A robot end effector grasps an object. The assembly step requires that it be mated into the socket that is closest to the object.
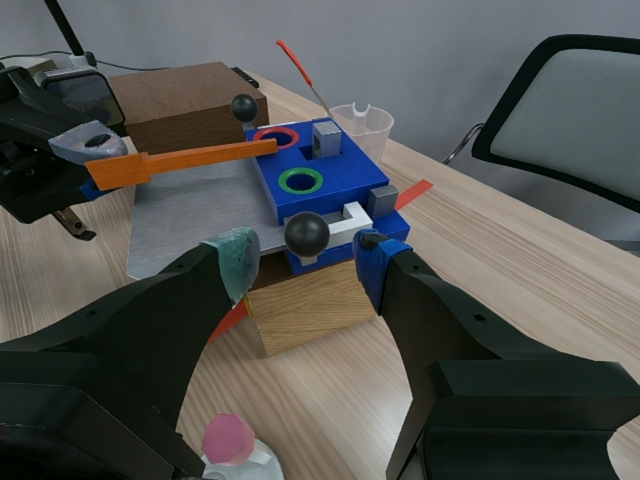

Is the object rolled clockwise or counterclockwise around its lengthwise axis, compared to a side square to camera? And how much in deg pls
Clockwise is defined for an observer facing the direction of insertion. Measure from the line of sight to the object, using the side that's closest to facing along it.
Unclear from this view: somewhere between 38 degrees clockwise and 2 degrees clockwise. I'd look again from closer, or from another side.

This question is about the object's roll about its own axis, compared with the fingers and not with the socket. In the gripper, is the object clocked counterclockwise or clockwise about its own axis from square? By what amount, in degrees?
Unclear from this view: somewhere between 3 degrees counterclockwise and 39 degrees counterclockwise. A closer look or another angle would help.

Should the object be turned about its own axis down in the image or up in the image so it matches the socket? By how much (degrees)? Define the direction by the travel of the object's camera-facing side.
Unclear from this view: probably between 14 degrees up and 22 degrees down. I'd look again from closer, or from another side.

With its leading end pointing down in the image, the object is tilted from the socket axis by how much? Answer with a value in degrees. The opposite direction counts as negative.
0
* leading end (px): [276, 145]
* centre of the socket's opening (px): [316, 146]
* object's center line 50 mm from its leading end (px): [196, 158]
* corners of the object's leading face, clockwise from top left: [274, 138], [276, 139], [278, 152], [276, 150]
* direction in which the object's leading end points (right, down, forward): [0.92, -0.26, 0.28]
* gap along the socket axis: 26.5 mm
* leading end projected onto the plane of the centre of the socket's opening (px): [314, 138]
